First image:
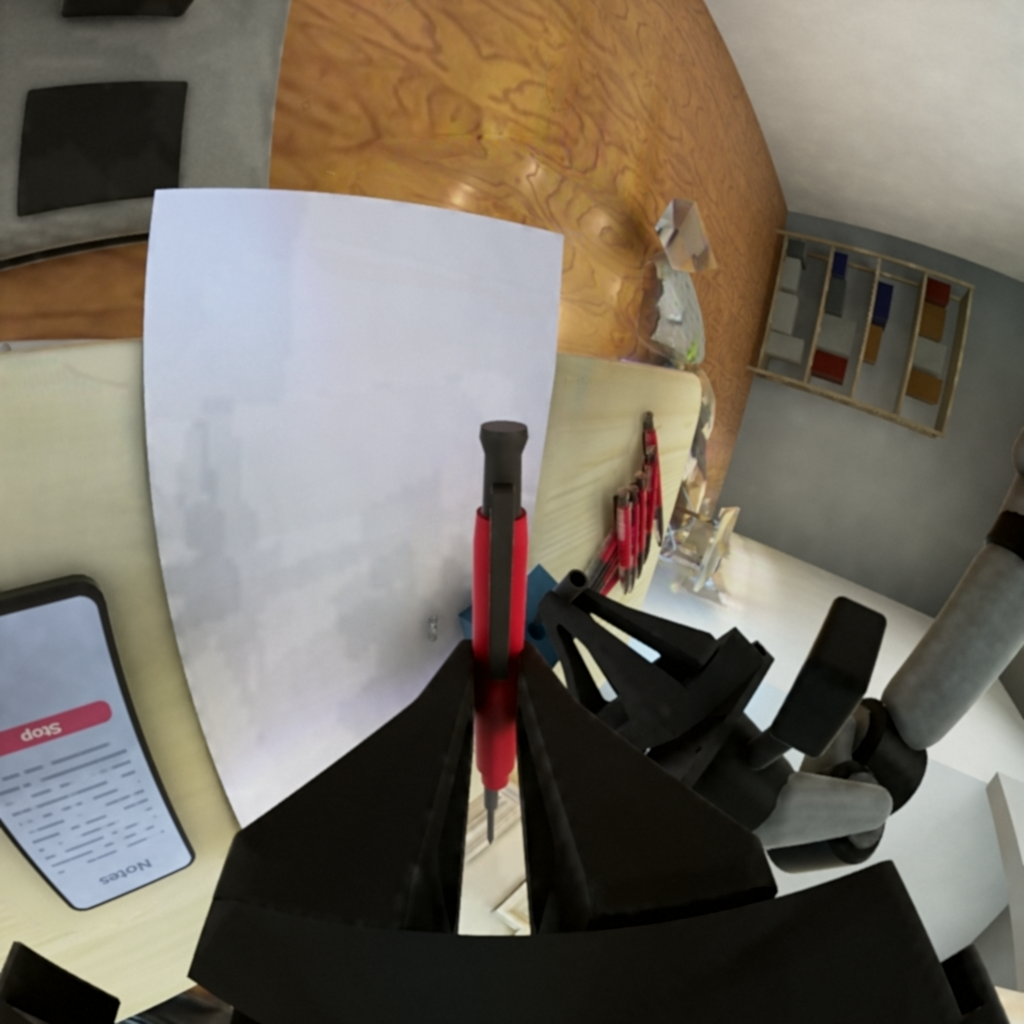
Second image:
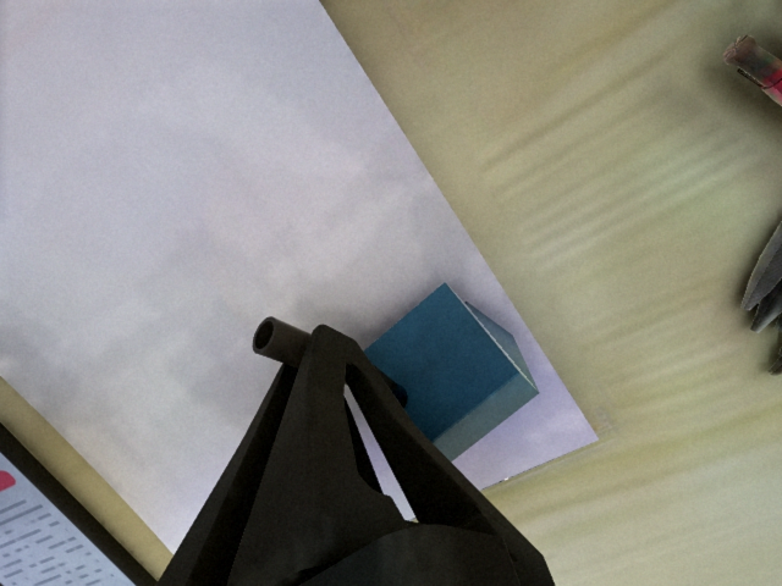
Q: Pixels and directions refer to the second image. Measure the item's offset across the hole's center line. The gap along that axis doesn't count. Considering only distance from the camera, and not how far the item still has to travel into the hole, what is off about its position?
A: It is too far from the camera
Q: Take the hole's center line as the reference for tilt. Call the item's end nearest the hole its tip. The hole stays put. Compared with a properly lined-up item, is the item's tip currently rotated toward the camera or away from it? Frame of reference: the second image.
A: The tip is rotated 11° toward the camera.
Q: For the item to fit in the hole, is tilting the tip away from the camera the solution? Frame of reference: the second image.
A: Yes
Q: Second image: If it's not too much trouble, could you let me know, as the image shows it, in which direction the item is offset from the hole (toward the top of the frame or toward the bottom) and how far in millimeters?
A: Toward the top of the frame, 3.9 mm
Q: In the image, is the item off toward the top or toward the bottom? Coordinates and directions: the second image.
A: Top
